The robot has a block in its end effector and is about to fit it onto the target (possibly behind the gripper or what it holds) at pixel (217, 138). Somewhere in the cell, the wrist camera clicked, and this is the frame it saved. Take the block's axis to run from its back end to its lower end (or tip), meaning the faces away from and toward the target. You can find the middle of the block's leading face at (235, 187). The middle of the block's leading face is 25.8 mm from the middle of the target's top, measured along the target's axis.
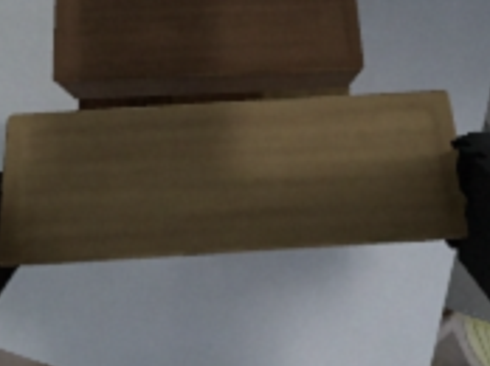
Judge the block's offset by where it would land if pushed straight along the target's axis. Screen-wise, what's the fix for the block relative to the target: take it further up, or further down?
Take it further up on the screen.
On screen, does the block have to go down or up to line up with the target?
Up
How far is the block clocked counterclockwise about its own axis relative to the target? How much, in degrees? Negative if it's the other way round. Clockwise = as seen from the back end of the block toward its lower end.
1
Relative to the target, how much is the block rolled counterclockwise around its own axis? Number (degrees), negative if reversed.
1
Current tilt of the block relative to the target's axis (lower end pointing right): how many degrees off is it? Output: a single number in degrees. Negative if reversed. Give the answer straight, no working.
2
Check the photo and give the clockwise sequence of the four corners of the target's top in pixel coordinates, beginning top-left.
(168, 94), (261, 90), (267, 185), (169, 189)
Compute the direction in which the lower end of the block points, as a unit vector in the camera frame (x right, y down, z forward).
[0.00, 0.26, 0.97]
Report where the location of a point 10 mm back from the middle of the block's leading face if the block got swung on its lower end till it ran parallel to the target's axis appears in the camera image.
(236, 180)
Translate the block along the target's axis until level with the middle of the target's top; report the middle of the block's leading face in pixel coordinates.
(234, 199)
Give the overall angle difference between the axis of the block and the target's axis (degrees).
4
